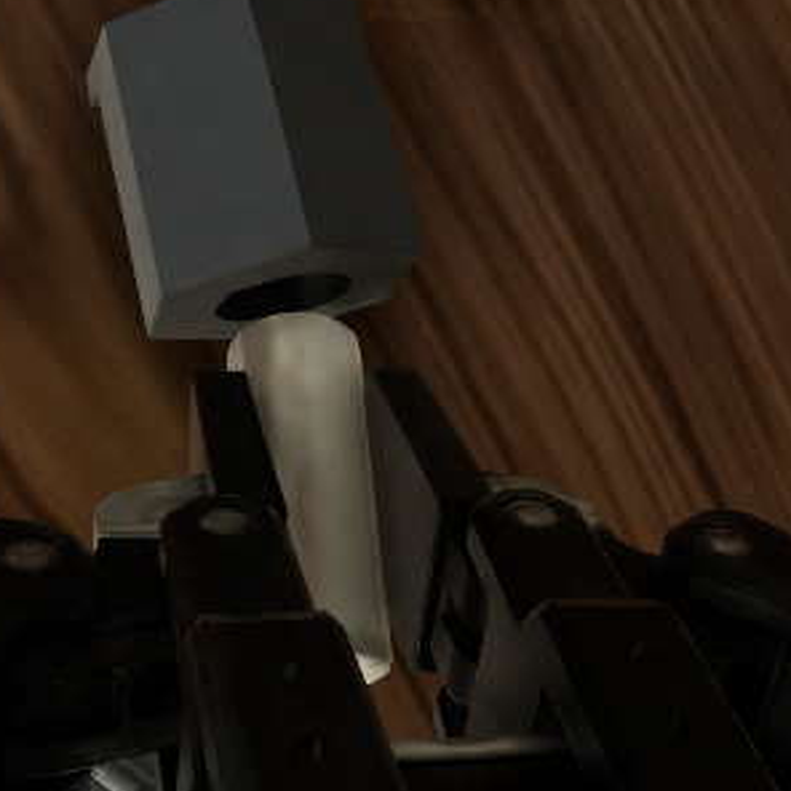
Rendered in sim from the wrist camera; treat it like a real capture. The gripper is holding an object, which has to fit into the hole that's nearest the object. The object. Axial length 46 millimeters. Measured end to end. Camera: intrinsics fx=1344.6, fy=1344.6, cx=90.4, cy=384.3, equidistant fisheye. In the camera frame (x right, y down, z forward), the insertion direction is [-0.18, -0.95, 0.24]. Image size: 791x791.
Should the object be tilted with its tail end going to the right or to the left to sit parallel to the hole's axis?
Right
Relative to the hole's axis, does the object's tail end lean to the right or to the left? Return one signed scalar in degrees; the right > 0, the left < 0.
-6.2
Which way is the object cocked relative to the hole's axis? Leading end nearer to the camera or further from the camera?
Further
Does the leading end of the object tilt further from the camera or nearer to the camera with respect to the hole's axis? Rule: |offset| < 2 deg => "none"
Further
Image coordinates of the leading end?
(290, 343)
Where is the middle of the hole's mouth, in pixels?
(282, 297)
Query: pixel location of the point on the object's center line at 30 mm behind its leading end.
(309, 552)
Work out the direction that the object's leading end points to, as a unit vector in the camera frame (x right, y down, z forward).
[-0.01, -0.87, 0.50]
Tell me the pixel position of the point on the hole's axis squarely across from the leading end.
(292, 342)
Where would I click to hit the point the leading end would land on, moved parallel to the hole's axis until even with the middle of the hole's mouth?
(280, 298)
